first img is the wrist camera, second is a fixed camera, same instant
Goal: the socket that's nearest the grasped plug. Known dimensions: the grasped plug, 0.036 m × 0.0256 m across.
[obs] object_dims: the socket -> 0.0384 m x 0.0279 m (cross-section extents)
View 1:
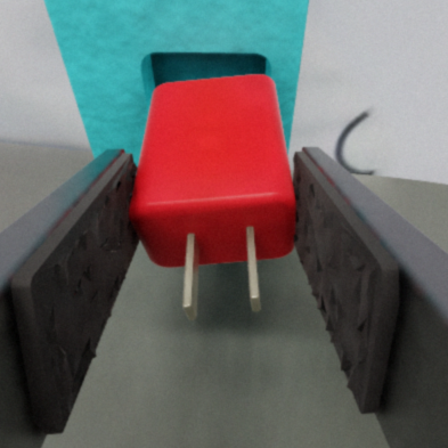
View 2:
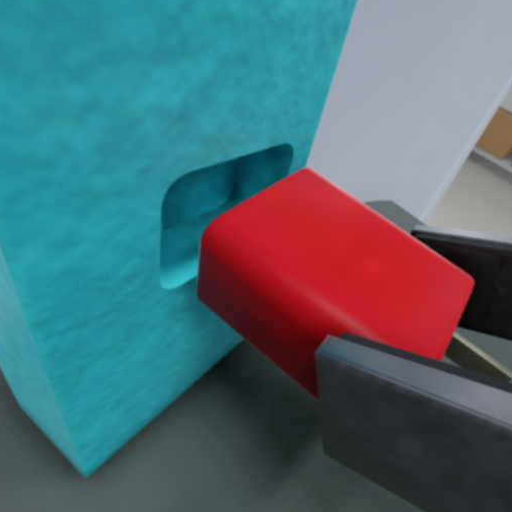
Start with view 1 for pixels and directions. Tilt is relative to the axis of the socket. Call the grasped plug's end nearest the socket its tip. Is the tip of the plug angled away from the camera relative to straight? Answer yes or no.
no

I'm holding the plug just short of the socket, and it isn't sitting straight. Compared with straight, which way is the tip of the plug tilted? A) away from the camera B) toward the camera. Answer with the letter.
B

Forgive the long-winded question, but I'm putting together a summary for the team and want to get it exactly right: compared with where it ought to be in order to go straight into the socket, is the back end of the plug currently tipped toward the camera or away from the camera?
Away

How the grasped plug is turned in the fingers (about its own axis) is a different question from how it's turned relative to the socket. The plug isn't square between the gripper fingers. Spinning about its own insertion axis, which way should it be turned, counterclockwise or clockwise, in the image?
clockwise

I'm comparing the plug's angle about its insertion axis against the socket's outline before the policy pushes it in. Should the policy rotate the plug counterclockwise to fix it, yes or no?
No.

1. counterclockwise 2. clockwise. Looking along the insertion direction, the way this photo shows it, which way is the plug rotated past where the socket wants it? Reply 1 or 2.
1

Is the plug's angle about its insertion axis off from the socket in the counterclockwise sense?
Yes.

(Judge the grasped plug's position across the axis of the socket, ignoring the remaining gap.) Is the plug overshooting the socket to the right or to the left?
right

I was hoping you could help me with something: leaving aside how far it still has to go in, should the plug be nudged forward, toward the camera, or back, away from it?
forward
